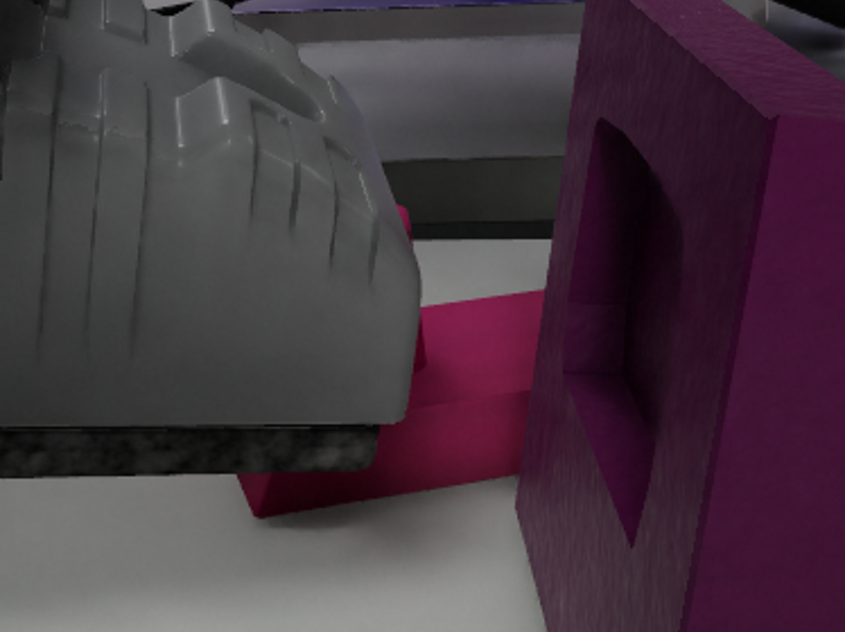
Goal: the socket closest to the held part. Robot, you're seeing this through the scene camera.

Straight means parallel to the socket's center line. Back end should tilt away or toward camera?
away
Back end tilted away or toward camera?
toward
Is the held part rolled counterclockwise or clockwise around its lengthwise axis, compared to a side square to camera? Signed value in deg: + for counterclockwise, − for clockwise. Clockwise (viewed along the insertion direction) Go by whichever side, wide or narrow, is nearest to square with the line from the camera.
-27
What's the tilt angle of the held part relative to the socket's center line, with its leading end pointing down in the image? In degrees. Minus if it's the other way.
-1
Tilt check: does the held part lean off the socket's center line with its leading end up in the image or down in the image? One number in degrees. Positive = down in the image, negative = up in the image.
-1
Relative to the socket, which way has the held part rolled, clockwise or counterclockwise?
Clockwise
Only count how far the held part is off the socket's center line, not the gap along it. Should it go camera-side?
Yes.
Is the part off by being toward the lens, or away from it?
Away from the lens, 15.0 mm.
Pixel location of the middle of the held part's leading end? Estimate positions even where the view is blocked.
[387, 253]
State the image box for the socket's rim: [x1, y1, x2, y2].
[563, 119, 683, 548]
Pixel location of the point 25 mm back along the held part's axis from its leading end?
[213, 245]
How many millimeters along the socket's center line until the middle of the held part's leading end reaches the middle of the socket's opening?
32.3 mm
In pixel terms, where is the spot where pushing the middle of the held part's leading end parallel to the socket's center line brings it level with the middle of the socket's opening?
[594, 266]
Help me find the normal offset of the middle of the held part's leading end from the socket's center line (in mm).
16.0
